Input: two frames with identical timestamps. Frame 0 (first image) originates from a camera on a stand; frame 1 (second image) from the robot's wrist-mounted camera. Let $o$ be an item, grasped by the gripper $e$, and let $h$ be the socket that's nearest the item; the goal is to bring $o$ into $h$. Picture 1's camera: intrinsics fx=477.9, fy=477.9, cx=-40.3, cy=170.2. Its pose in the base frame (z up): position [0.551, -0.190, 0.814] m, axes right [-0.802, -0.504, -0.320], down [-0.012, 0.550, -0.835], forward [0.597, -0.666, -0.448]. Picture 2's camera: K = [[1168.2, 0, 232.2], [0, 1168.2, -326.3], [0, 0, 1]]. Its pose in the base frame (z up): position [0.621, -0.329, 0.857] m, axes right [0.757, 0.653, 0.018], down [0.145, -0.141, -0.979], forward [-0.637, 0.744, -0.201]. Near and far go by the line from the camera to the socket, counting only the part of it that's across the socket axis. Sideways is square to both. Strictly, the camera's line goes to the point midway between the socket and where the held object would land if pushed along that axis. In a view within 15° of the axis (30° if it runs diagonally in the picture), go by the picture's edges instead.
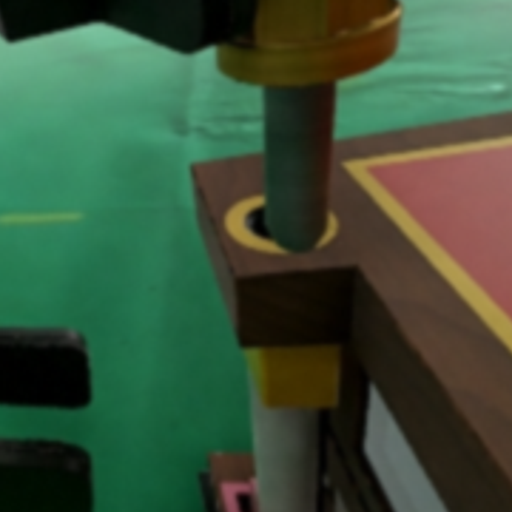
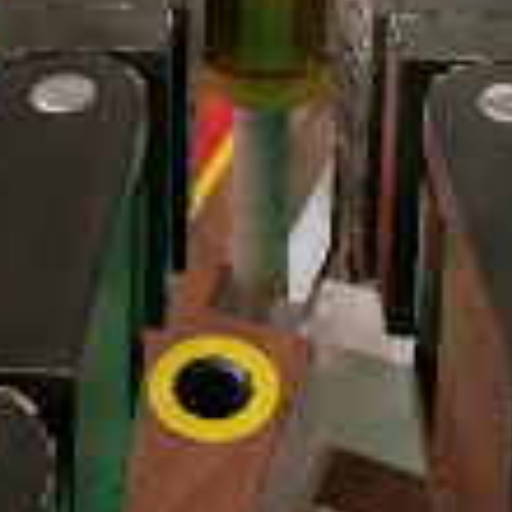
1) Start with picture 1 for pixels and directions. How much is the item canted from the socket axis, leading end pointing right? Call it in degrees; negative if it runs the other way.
-1

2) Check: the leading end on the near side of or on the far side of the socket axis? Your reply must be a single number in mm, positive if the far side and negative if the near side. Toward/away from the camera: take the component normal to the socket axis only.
-9.7

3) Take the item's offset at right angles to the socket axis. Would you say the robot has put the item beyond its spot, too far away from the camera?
No

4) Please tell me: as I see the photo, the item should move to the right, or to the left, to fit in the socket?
To the left

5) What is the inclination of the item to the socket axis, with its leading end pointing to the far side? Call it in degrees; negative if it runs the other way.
1
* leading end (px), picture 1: [295, 242]
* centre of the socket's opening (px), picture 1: [278, 221]
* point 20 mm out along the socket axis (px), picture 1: [274, 91]
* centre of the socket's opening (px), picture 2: [213, 386]
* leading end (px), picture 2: [257, 284]
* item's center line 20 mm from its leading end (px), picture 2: [262, 112]
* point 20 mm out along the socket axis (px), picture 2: [216, 209]
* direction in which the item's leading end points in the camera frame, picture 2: [-0.02, 0.98, 0.17]
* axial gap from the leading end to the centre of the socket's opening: 4.6 mm
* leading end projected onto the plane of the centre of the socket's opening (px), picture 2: [256, 321]
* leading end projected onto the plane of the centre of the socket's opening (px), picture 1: [295, 271]

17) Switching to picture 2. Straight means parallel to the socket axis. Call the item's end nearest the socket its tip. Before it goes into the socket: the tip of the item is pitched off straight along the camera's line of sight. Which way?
Toward the lens

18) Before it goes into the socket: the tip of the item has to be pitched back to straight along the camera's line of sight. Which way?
Away from the lens
